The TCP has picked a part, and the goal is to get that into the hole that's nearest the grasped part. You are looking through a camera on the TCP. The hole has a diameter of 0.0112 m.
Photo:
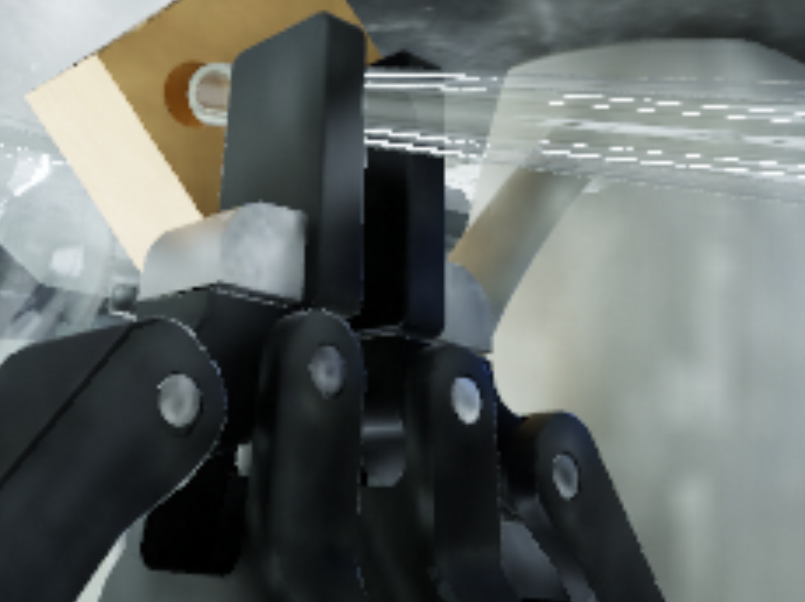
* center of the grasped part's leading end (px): (214, 93)
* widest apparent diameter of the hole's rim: 68 px
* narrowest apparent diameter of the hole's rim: 61 px
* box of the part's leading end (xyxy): [187, 62, 240, 125]
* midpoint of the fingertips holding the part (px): (335, 63)
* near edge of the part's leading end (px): (188, 103)
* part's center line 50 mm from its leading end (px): (421, 111)
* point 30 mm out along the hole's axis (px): (280, 62)
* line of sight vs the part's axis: 31.1°
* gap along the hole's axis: 2.0 mm
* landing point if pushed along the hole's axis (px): (209, 95)

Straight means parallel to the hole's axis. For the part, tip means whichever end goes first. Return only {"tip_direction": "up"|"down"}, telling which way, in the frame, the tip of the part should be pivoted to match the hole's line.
{"tip_direction": "down"}

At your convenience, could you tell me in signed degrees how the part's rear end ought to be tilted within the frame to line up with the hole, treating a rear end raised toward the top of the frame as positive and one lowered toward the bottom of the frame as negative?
+12.5°

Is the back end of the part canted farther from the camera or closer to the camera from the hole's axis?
farther

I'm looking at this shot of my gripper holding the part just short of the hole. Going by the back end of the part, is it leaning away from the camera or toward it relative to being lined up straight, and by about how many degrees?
Away from the camera, 2.4°

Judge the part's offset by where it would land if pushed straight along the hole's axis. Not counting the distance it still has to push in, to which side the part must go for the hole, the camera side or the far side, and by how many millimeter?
To the camera side, 2.4 mm.

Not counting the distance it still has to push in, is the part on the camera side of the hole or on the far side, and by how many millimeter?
On the far side, 2.4 mm.
